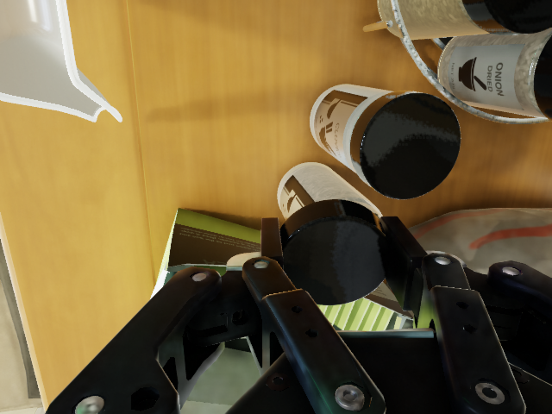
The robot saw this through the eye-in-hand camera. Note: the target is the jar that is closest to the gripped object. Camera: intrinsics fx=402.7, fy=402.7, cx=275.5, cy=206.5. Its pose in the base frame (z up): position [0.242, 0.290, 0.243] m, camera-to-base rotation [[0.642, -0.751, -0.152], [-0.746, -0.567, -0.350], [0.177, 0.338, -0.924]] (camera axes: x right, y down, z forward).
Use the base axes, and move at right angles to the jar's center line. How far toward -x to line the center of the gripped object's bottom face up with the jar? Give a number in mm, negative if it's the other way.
-3.4

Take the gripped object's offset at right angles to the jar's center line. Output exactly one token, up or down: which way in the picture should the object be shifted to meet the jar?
down

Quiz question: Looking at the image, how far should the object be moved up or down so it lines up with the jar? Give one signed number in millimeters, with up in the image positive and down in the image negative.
-9.4 mm

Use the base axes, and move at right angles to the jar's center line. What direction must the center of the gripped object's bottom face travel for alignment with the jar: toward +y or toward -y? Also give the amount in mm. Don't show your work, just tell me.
18.4 mm -y

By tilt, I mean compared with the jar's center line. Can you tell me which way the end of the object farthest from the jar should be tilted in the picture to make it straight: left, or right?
Right

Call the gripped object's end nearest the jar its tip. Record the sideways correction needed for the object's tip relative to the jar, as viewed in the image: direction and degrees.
Left, 9°

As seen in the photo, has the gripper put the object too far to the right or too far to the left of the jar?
It has put it too far to the left.

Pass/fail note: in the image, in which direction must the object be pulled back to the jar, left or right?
Right

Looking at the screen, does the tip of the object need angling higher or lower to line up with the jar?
Lower

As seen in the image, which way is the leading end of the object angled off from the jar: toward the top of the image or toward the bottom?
top

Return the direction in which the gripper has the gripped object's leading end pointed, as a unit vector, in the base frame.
[0.27, 0.03, -0.96]

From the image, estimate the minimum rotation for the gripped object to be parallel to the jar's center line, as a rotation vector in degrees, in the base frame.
[-2, 15, 0]

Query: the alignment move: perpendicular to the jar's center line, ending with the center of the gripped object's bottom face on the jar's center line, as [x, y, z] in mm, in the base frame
[3.4, -18.4, 0.0]

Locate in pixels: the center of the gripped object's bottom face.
(330, 245)

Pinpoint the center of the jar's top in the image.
(346, 239)

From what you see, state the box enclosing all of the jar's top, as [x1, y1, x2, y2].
[304, 198, 386, 276]

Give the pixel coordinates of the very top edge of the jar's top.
(349, 197)

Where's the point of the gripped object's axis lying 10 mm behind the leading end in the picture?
(333, 261)

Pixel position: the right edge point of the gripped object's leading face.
(383, 246)

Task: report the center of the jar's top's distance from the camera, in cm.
19.8 cm

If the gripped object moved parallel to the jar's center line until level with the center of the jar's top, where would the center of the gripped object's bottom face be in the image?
(314, 223)

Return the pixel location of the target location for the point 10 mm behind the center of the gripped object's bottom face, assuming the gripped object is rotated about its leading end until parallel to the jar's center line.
(337, 256)
